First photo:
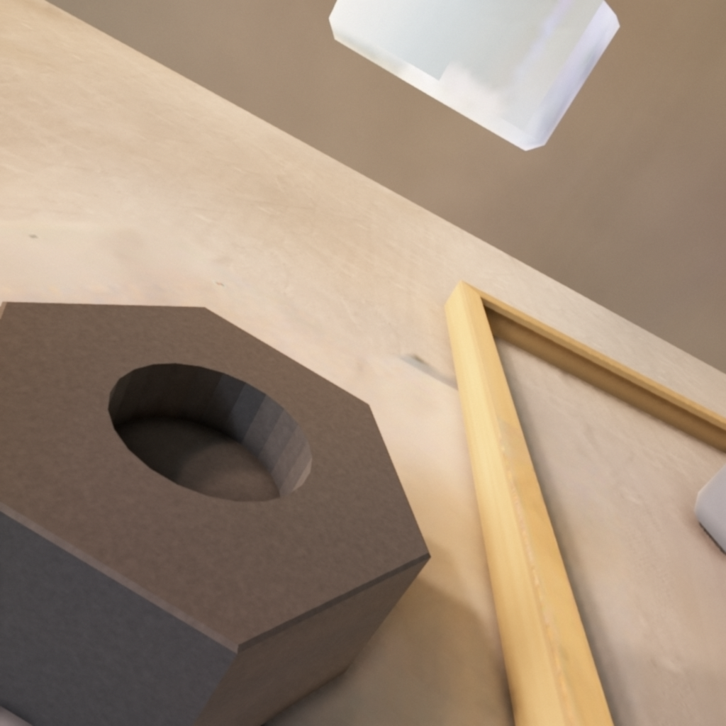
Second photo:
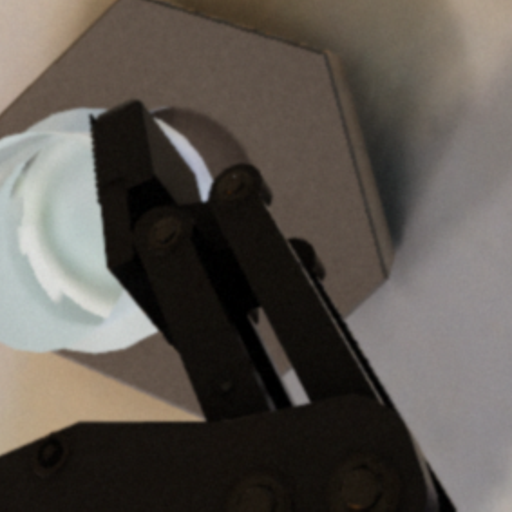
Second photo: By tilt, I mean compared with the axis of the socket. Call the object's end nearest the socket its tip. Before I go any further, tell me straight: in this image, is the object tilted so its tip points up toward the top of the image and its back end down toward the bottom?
No

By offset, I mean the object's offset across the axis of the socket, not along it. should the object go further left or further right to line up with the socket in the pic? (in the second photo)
further left

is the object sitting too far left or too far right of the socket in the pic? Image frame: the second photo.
too far right

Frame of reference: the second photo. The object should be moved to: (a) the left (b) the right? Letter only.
a

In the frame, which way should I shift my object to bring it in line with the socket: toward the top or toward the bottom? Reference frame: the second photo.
bottom

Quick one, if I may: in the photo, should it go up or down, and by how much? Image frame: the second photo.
Down, 4 mm
